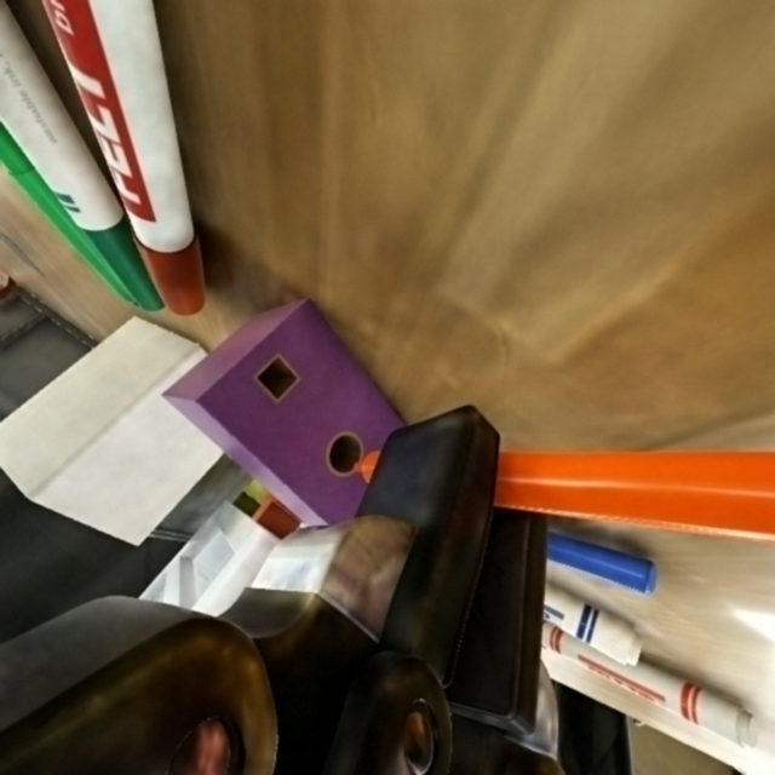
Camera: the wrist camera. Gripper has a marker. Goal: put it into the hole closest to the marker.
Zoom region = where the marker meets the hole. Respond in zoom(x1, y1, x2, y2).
zoom(290, 400, 420, 530)
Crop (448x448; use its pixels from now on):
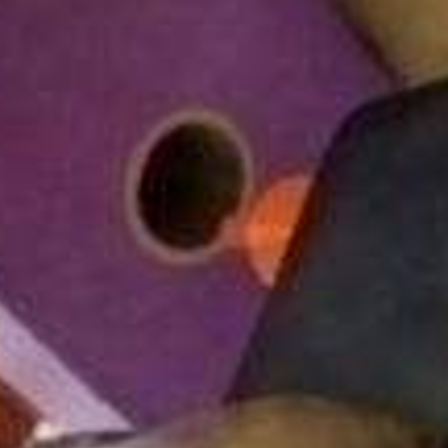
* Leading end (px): [228, 228]
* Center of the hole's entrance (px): [192, 186]
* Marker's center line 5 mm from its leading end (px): [262, 231]
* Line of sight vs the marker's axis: 32 degrees
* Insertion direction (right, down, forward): [-0.66, -0.02, 0.75]
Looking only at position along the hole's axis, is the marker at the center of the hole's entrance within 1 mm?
No
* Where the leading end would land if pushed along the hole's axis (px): [164, 209]
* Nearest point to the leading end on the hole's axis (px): [256, 203]
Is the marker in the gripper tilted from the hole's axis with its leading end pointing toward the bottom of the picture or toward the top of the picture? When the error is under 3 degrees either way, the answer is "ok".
Down
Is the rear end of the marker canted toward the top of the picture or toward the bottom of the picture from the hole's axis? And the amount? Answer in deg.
Up, 7 degrees
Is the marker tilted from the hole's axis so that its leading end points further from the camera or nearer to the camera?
Further
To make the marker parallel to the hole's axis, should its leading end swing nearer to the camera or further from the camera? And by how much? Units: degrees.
Nearer, 7 degrees
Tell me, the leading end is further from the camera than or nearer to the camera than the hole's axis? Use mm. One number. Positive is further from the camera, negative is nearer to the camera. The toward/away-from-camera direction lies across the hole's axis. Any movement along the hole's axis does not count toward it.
-2.1
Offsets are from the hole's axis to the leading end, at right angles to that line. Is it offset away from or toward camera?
Toward
